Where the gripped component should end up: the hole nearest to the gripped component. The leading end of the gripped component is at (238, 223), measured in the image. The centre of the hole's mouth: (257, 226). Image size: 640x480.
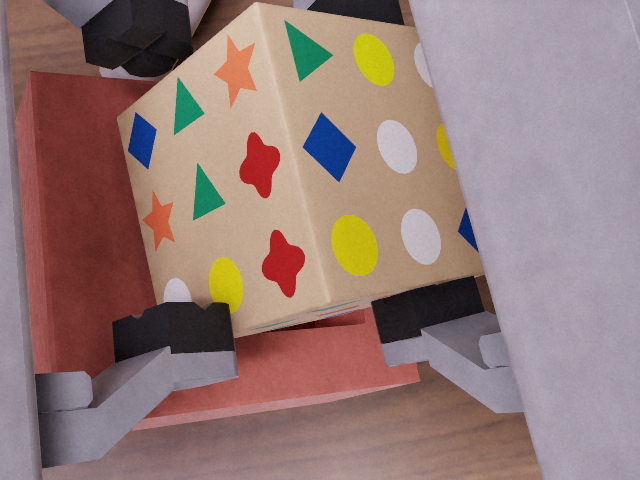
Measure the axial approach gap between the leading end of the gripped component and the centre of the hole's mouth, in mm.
10.2
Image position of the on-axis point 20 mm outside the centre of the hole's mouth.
(289, 202)
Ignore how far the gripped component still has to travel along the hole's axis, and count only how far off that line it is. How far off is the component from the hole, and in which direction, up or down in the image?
4.1 mm down
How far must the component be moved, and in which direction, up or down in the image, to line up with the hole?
4.1 mm up
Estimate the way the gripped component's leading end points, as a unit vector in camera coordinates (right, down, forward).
[-0.64, 0.26, 0.72]
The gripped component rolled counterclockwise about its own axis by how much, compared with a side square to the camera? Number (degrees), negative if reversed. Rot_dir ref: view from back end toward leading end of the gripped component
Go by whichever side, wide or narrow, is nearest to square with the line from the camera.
-16
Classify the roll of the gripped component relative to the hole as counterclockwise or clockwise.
counterclockwise
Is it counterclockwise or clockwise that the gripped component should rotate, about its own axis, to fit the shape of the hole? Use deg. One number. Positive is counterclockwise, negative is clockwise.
-8
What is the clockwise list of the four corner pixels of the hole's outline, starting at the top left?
(141, 122), (332, 133), (366, 323), (165, 341)
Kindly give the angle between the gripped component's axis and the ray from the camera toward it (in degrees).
39
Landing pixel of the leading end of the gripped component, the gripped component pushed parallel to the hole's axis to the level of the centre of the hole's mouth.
(223, 235)
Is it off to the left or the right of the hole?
left
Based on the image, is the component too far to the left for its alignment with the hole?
Yes
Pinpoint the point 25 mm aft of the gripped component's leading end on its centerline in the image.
(299, 193)
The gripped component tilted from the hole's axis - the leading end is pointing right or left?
left
